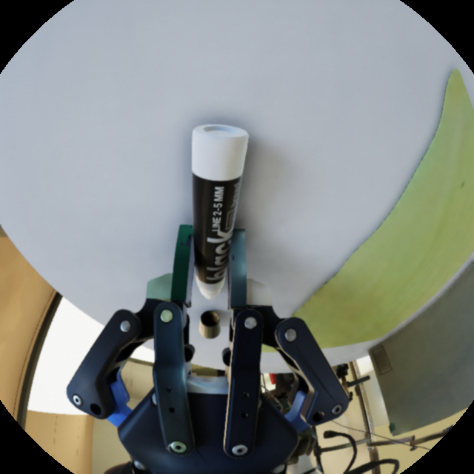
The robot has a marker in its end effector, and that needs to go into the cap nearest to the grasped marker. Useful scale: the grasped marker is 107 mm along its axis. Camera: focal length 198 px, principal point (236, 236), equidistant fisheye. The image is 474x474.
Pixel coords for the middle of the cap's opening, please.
(210, 318)
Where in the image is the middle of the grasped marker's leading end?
(209, 294)
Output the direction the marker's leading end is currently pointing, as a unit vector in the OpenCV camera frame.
[-0.13, 0.71, 0.69]
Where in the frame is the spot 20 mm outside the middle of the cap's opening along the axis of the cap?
(210, 306)
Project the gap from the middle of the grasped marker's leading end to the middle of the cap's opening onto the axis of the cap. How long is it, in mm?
33 mm
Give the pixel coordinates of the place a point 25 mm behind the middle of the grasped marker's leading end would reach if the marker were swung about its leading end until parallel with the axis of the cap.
(210, 271)
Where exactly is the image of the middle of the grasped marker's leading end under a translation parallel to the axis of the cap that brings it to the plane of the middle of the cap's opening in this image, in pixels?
(209, 316)
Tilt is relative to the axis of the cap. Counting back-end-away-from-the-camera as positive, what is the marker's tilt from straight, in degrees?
-5 degrees
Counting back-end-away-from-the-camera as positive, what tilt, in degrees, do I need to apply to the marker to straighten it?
5 degrees
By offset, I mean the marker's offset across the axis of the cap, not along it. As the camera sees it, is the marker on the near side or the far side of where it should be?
the far side
